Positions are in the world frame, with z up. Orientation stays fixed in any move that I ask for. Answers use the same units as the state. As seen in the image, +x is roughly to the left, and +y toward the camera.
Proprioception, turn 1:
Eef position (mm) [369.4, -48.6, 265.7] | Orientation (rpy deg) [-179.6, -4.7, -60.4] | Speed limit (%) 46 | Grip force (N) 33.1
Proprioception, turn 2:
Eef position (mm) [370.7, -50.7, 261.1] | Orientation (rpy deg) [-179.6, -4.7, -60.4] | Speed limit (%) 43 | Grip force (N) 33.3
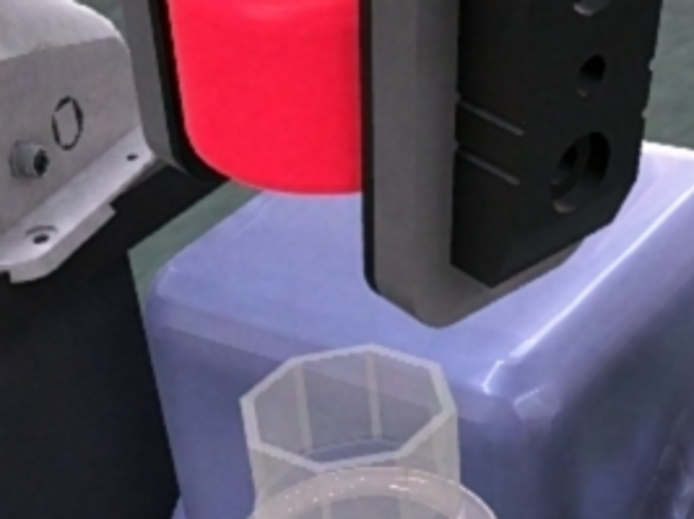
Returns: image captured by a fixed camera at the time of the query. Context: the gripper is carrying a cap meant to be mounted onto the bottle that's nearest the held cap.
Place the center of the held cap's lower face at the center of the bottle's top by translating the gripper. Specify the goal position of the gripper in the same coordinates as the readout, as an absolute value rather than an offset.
[373.4, -51.1, 229.6]
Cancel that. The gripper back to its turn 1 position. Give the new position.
[369.4, -48.6, 265.7]
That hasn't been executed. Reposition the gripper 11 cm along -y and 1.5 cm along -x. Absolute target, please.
[355.7, -160.7, 261.1]
